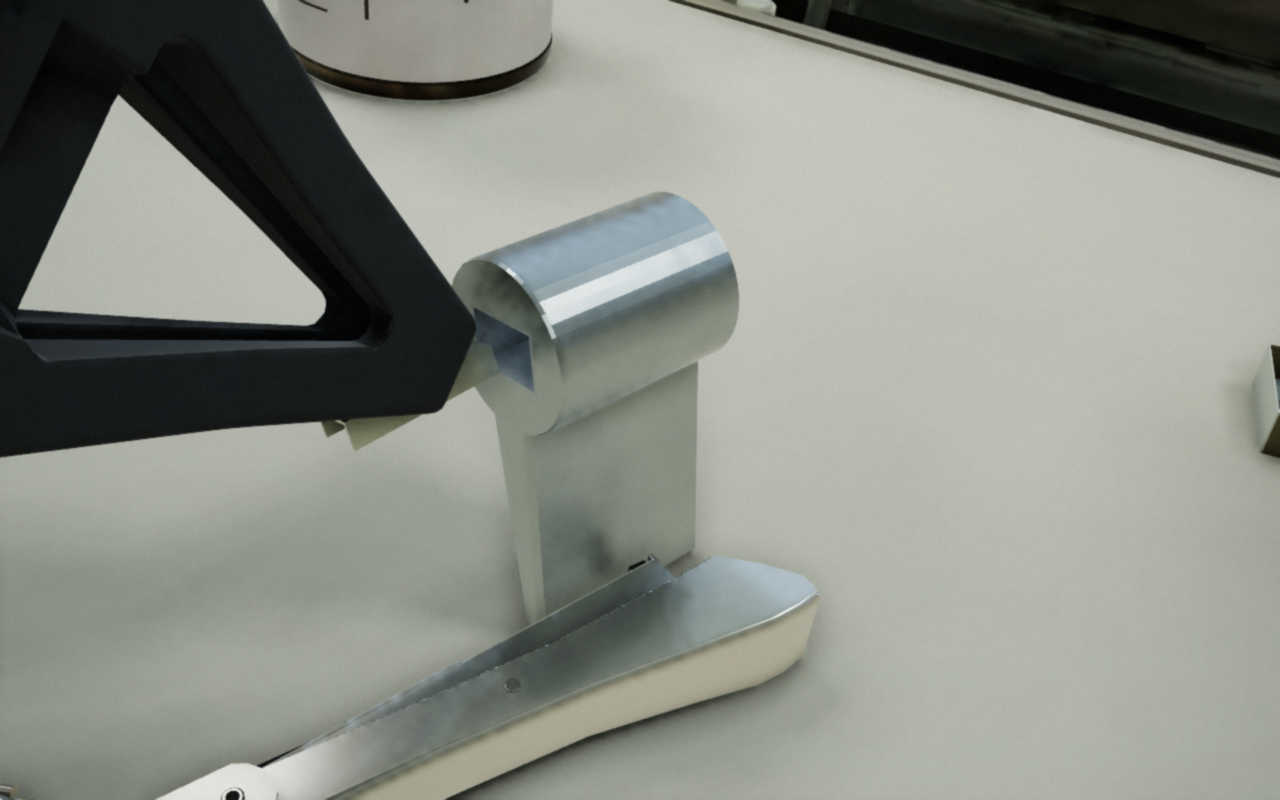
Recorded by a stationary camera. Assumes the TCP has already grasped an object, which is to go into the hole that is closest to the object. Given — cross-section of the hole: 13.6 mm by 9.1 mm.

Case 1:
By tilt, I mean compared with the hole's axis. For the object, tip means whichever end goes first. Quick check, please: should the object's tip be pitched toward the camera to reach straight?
No
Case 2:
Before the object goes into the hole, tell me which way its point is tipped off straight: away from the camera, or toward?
Toward
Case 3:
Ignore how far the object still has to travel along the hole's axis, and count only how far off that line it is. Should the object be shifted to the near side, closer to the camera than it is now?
Yes
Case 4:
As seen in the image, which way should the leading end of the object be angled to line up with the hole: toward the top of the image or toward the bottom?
bottom
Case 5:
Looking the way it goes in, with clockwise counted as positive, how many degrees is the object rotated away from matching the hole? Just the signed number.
-11
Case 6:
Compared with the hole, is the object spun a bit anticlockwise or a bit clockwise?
anticlockwise
